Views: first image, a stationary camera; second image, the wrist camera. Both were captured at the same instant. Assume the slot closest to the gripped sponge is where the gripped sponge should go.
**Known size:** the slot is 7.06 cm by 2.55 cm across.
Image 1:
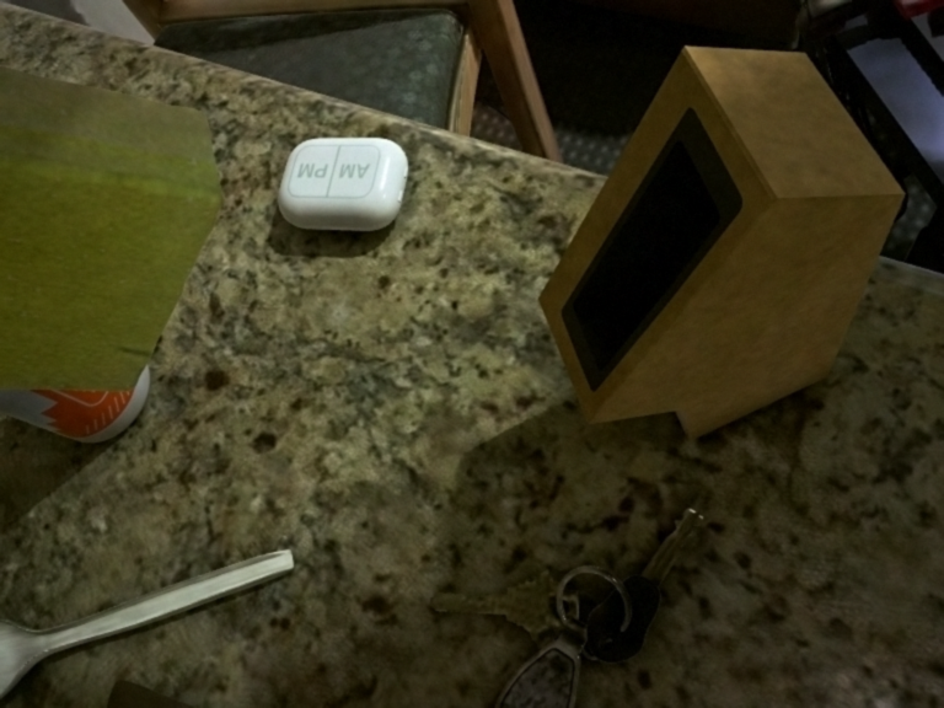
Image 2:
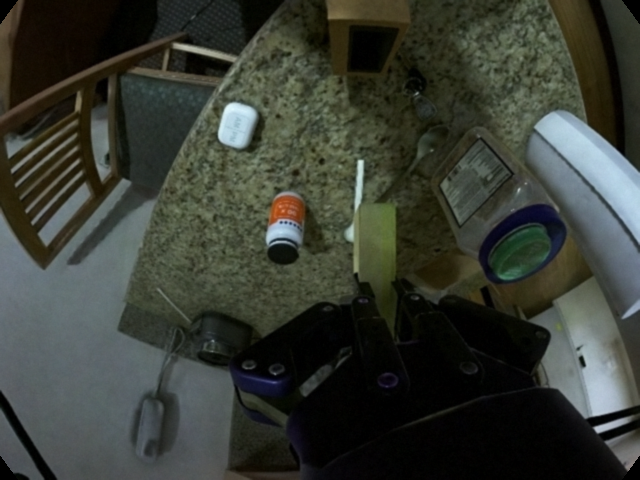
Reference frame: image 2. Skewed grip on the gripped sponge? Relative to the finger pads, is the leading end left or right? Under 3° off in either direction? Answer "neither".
neither
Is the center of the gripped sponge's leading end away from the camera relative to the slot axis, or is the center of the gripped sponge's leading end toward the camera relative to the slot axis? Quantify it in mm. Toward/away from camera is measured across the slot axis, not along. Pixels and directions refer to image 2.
9.6 mm toward
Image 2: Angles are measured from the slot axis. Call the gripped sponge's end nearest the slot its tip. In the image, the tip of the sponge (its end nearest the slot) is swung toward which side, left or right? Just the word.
left
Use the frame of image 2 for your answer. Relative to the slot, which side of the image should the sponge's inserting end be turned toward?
Right
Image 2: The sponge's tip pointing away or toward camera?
away
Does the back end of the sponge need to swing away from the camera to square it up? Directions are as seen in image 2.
Yes
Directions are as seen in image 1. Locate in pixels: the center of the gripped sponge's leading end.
x=171, y=268
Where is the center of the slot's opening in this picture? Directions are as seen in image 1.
x=636, y=268
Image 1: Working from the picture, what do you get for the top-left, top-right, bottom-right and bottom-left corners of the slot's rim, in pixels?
x=679, y=137, x=723, y=217, x=600, y=374, x=571, y=305
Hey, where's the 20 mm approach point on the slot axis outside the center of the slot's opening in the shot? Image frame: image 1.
x=571, y=272
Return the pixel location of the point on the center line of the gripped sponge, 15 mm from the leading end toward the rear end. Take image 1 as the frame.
x=93, y=260
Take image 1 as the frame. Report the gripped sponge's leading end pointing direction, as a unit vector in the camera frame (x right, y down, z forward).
[0.80, 0.04, 0.59]
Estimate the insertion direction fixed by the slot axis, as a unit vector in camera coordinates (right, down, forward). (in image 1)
[0.92, -0.10, 0.38]
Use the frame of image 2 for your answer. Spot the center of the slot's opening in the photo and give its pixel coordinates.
x=368, y=53
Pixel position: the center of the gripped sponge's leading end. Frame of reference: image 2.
x=371, y=209
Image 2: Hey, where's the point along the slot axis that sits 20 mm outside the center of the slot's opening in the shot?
x=370, y=76
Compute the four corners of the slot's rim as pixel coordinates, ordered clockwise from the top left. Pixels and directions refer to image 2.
x=353, y=31, x=394, y=33, x=379, y=70, x=350, y=69
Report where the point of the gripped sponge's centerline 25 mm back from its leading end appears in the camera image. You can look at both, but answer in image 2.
x=371, y=245
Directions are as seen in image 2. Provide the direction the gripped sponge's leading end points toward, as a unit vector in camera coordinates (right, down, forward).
[-0.01, -1.00, 0.02]
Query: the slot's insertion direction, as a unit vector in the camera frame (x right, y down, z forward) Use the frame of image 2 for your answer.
[-0.02, -0.97, -0.26]
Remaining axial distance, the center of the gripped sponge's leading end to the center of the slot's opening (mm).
118.7 mm
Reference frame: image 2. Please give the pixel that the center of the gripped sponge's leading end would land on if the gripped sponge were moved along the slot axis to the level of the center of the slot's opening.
x=367, y=48
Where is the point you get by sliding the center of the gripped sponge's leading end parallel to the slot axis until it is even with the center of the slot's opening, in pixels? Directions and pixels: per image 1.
x=649, y=241
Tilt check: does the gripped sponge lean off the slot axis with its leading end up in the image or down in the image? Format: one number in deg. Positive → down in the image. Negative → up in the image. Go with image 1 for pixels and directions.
+8.8
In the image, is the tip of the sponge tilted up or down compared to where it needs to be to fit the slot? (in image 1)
down
